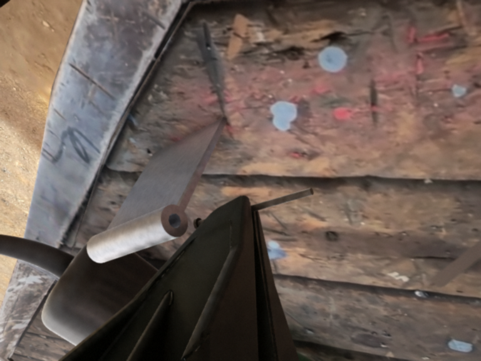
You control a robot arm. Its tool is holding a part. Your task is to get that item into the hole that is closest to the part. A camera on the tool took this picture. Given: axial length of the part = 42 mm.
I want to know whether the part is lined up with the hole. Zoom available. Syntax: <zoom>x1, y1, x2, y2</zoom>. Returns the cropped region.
<zoom>150, 140, 290, 280</zoom>
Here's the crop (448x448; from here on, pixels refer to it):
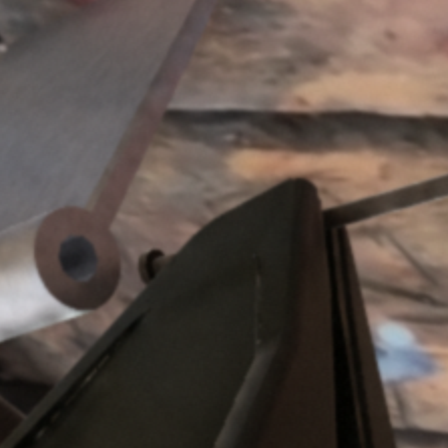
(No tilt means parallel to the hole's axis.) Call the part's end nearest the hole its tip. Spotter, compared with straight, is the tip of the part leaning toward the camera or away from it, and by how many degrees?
Toward the camera, 10°
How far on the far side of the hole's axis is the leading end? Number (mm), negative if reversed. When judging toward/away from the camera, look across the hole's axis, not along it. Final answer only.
4.9
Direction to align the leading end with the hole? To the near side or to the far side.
Near side
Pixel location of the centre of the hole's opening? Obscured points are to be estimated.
[78, 258]
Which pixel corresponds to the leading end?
[150, 270]
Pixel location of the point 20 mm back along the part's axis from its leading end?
[313, 223]
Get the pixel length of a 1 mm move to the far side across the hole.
7.9
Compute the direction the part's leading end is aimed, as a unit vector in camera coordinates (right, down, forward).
[-0.80, 0.26, 0.53]
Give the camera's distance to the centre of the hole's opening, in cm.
16.7 cm
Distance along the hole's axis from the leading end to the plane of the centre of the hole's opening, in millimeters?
4.0 mm
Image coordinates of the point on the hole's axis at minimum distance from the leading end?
[103, 248]
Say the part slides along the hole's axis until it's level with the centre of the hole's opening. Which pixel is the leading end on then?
[125, 278]
